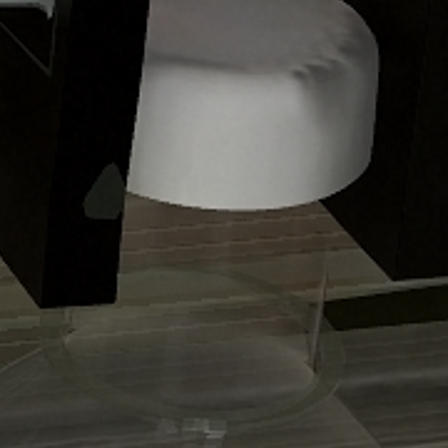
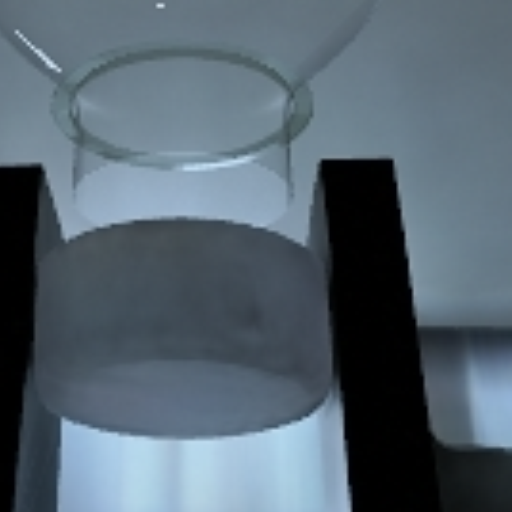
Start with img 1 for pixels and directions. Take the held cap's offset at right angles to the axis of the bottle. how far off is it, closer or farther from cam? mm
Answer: farther, 2 mm
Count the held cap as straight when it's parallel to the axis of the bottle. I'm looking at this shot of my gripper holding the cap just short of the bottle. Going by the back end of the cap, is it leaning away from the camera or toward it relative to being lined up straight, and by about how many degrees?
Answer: Away from the camera, 4°
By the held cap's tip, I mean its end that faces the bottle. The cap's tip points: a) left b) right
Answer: b
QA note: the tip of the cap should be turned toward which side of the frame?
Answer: Left
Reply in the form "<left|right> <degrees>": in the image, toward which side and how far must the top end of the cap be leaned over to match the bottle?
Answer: right 2
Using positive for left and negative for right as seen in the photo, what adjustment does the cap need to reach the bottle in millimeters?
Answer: -1 mm
